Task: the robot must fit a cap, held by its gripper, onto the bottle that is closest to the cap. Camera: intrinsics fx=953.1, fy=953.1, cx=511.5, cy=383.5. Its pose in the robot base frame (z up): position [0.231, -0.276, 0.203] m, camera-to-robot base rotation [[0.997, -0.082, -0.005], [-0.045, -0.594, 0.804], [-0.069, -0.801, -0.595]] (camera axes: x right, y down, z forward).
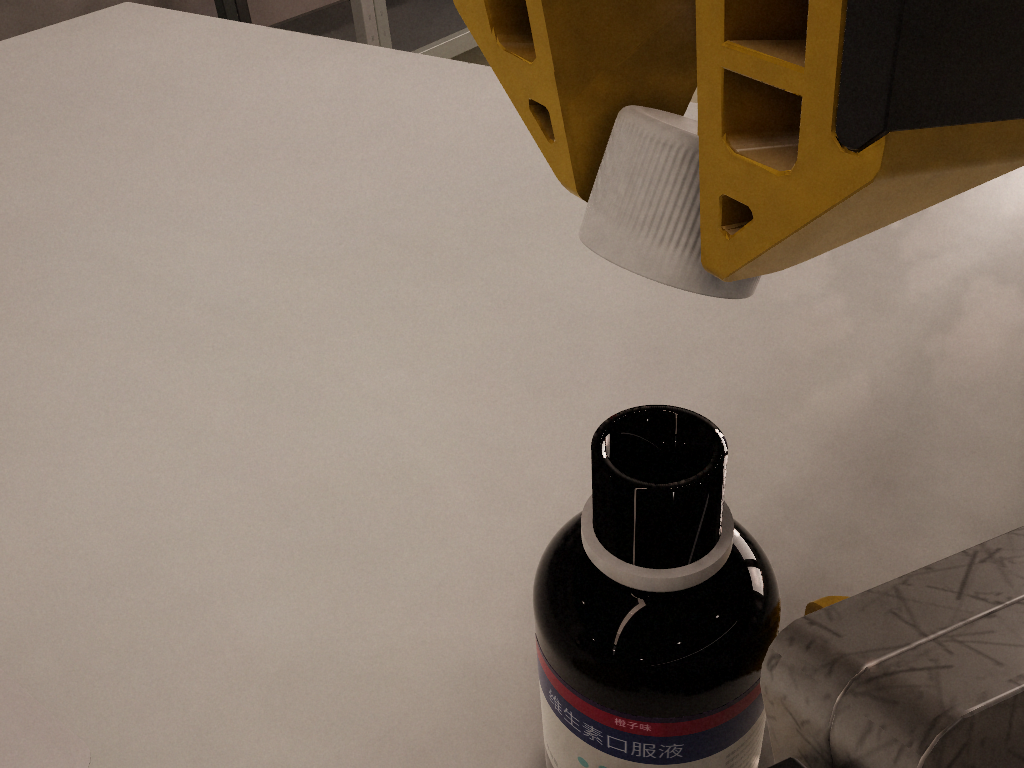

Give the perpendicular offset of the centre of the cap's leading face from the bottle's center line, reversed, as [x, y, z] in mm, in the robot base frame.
[-0.1, 0.4, 0.0]
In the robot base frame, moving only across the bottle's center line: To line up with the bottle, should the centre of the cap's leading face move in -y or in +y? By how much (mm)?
+y, 0.4 mm
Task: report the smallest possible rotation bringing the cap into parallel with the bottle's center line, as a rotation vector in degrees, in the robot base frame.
[12, -21, 0]
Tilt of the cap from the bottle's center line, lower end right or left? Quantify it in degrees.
Left, 18°
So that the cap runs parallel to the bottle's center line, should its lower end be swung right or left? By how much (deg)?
Right, 18°
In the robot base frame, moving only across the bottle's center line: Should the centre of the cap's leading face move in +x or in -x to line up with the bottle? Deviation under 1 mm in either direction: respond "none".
none
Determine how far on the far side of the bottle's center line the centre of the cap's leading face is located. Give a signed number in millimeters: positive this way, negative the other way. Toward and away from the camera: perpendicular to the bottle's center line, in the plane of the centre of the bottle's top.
-0.4
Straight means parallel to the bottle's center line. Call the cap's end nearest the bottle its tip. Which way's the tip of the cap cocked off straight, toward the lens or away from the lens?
Toward
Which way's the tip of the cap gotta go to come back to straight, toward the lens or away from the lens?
Away
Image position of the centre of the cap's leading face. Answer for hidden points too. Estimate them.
[665, 261]
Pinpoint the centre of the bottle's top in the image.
[658, 446]
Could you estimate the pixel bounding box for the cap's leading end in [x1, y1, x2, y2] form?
[577, 228, 753, 299]
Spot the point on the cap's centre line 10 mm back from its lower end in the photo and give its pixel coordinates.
[689, 197]
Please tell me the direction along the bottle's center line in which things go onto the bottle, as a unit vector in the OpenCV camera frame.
[0.07, 0.80, 0.60]
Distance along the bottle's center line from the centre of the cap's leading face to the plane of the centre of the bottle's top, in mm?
36.3 mm
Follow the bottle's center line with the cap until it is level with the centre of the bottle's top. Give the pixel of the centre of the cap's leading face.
[659, 447]
